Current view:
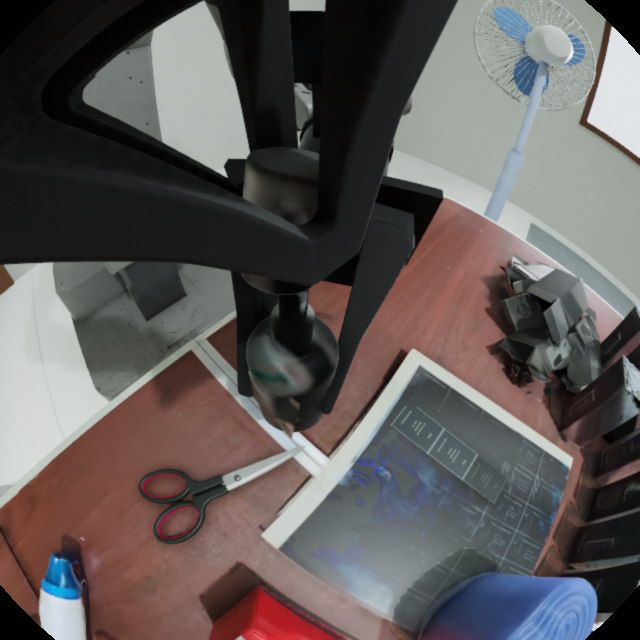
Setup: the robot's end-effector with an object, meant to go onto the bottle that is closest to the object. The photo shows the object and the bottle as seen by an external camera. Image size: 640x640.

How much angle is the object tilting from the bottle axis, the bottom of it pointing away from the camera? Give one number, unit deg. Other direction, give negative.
-1.5
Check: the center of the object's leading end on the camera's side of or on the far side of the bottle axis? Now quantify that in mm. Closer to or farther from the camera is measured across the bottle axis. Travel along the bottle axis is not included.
Camera's side, 3.2 mm
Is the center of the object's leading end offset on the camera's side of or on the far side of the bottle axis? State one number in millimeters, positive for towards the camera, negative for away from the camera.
3.2
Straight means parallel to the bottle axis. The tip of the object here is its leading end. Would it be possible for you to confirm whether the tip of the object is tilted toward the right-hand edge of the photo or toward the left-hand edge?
It is tilted toward the left-hand edge.
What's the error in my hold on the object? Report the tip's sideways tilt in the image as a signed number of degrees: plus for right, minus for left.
-8.6°
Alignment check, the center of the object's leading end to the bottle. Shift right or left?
Right
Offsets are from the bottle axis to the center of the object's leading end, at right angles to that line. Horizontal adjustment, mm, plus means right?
3.6 mm
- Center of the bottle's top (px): (293, 288)
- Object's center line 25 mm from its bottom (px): (295, 174)
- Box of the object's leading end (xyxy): [238, 244, 319, 296]
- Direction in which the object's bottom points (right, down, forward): [-0.21, 0.65, 0.73]
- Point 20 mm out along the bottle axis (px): (293, 229)
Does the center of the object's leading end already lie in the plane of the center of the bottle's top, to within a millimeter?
No
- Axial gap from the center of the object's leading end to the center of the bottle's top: 10.5 mm
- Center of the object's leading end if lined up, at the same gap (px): (293, 259)
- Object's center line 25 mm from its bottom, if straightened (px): (277, 174)
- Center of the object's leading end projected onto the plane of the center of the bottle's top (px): (280, 296)
